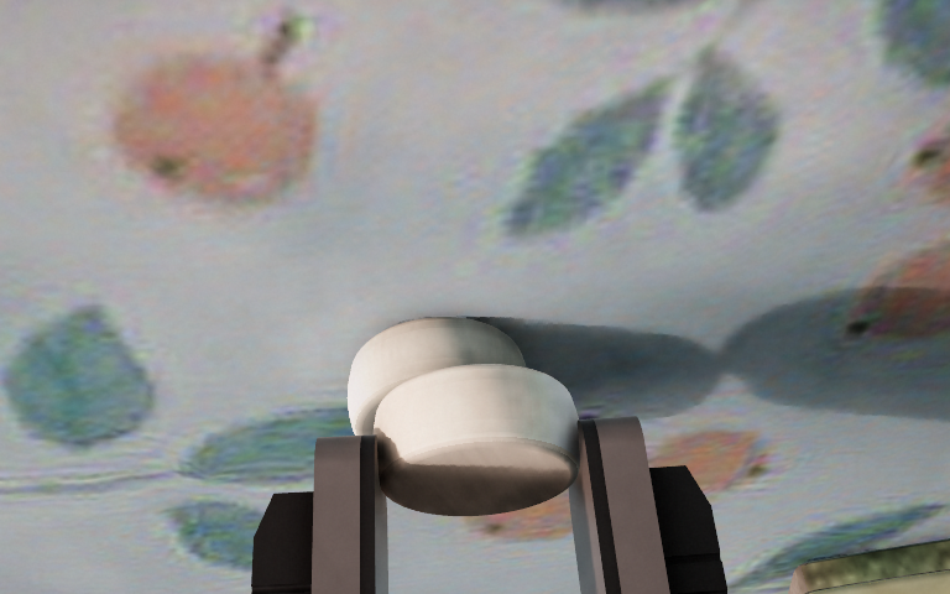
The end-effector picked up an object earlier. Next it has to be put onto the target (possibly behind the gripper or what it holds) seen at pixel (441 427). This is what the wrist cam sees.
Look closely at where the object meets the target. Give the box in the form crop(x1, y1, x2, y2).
crop(240, 104, 730, 594)
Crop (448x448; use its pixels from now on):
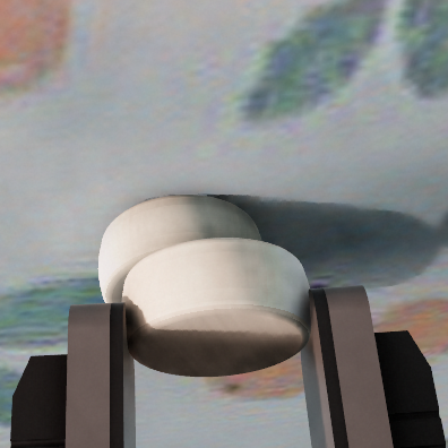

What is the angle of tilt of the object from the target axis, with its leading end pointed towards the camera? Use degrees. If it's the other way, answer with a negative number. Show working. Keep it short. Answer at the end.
If it were straight, the object would be seen about 58° from end-on
It's seen about 65° from end-on
Its rear end leans 65 - 58 = 7° away from the camera, so its leading end points towards the camera
So: 7

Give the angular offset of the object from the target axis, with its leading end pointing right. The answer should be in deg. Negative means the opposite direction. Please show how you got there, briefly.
Leading end at (214, 275)
10 mm back along its center line: (219, 346)
If it were straight, that would be at (220, 342)
The difference has a component of 1.1 px left
At about 7.85 px/mm, that's 1.1 / 7.85 = 0.1 mm
Its rear end leans asin(0.1 / 10) = 1° that way, so its leading end points right
So: 1

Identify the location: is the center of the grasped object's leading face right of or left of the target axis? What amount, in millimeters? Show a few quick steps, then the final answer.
Leading end at (214, 275), target at (184, 295)
Gap along the axis ≈ 5.3 mm
Pushed straight on, it lands at (210, 242)
Its miss has a component of 30.6 px right
Scale that way ≈ 7.1 px/mm
Offset = 30.6 / 7.1 = 4.3 mm
So: right, 4.3 mm

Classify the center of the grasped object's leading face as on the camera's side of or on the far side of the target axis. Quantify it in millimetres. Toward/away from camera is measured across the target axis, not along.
camera's side, 13.0 mm

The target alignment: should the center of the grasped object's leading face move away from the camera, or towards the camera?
away

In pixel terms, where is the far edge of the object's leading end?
(216, 311)

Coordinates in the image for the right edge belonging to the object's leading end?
(304, 268)

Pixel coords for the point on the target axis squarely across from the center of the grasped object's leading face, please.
(187, 327)
